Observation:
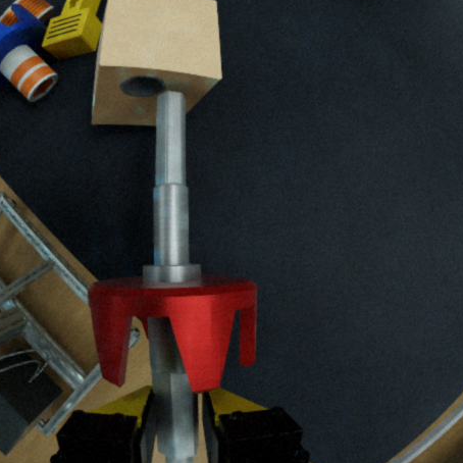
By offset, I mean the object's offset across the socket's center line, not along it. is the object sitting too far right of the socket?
yes

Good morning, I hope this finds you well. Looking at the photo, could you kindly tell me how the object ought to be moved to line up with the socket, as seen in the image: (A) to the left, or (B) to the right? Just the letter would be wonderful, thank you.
A

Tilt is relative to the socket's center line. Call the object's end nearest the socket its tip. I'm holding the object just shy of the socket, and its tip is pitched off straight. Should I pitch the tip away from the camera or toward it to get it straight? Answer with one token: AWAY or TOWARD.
TOWARD

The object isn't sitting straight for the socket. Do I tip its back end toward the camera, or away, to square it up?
Away
